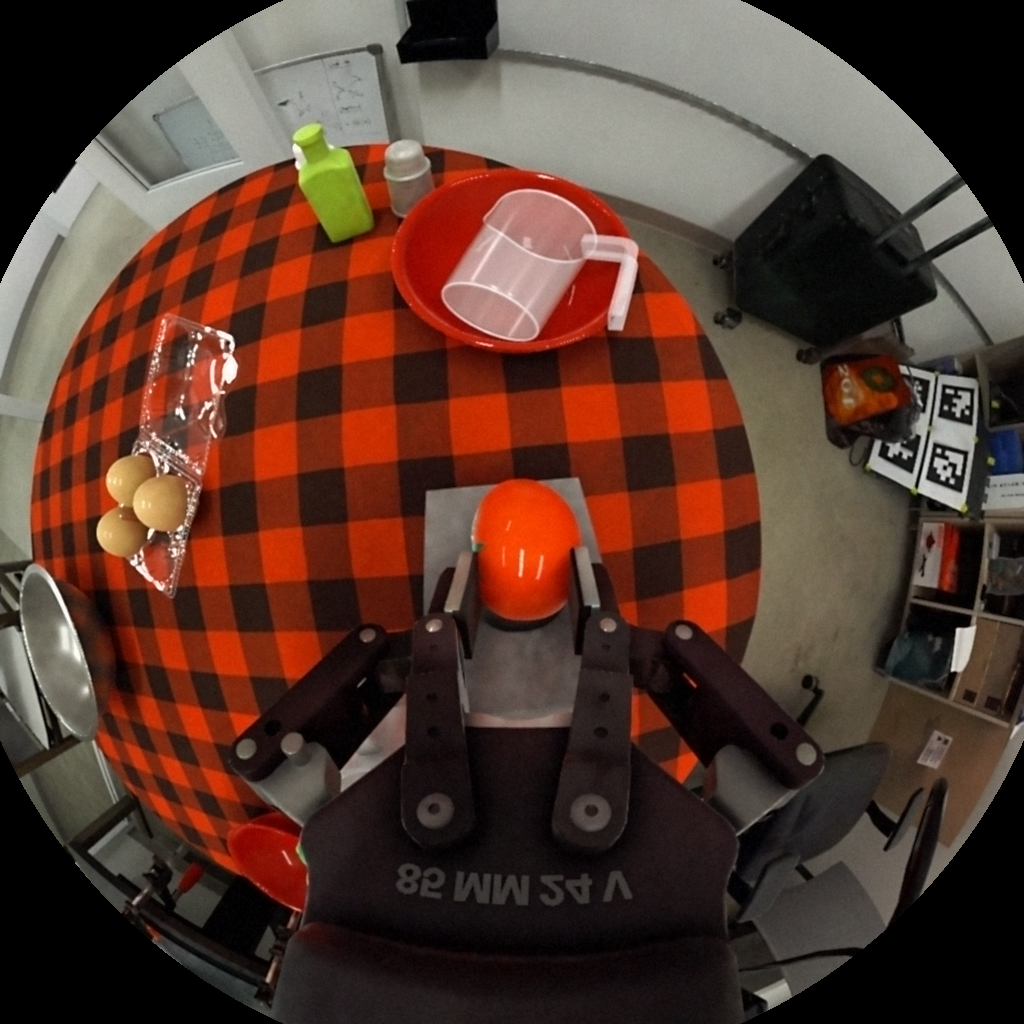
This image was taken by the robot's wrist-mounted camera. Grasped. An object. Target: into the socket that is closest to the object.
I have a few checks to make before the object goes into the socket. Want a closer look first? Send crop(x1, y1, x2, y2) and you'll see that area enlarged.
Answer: crop(430, 470, 660, 700)
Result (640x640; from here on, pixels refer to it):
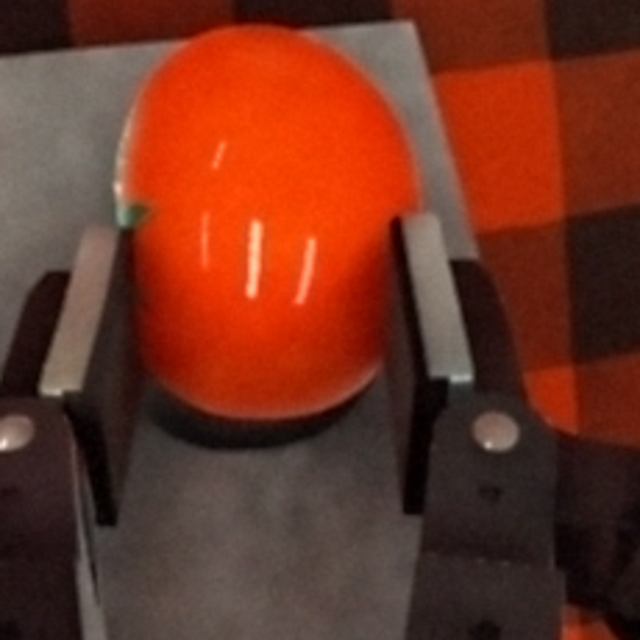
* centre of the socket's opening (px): (248, 270)
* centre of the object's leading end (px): (262, 226)
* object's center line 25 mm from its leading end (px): (290, 136)
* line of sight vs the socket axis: 29°
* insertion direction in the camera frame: [0.01, 0.61, 0.80]
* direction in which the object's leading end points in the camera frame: [-0.12, 0.55, 0.82]
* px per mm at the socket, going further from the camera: 5.4
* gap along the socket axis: 16 mm
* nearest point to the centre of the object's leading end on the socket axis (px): (249, 219)
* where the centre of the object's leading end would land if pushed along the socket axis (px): (260, 276)
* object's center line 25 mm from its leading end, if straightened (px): (265, 126)
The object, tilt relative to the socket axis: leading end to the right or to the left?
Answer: left
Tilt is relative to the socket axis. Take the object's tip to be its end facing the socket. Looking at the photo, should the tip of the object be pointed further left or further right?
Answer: It should be pointed further right.
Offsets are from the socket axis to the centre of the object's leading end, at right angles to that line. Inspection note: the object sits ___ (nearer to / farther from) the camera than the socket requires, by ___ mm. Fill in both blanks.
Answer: Nearer to, 1 mm
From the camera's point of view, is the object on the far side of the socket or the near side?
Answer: The near side
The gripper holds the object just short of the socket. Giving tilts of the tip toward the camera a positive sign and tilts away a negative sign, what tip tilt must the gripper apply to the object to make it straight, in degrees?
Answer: +3°
